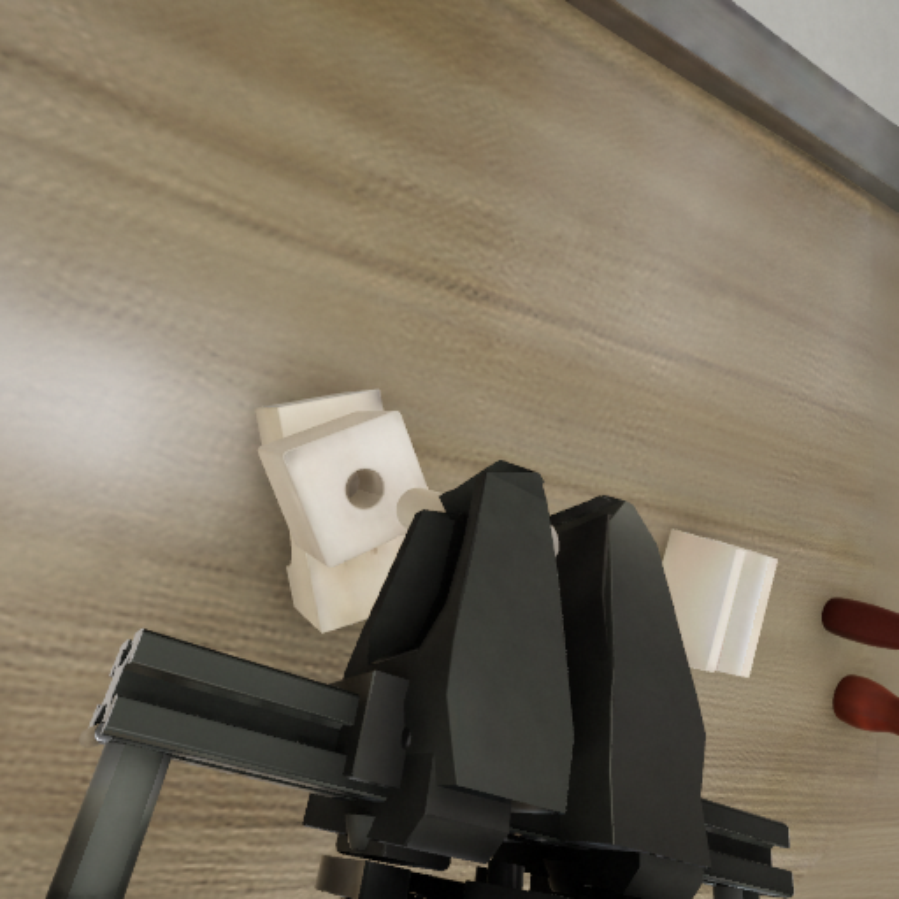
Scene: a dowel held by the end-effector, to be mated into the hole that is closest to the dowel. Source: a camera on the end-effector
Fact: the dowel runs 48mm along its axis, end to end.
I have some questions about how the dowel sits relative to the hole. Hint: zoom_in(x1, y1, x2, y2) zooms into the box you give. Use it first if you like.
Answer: zoom_in(320, 410, 500, 590)
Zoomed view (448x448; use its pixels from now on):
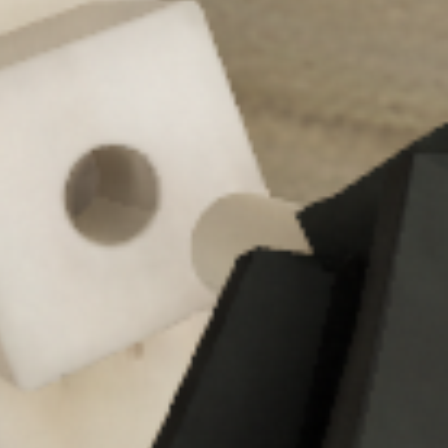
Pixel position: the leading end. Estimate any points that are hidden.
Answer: (238, 245)
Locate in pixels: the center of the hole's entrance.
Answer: (113, 195)
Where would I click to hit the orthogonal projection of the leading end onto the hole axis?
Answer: (193, 217)
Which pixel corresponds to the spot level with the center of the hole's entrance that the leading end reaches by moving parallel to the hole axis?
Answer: (154, 221)
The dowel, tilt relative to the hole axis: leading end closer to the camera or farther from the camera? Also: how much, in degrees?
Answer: Hard to tell from this view: probably between 4° closer and 26° farther. A closer look or another angle would help.
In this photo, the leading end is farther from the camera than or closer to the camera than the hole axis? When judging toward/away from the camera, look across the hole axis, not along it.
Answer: farther
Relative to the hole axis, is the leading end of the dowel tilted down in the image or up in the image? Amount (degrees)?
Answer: Can't tell exactly from this view: probably between 14° up and 16° down. I'd look again from closer, or from another side.
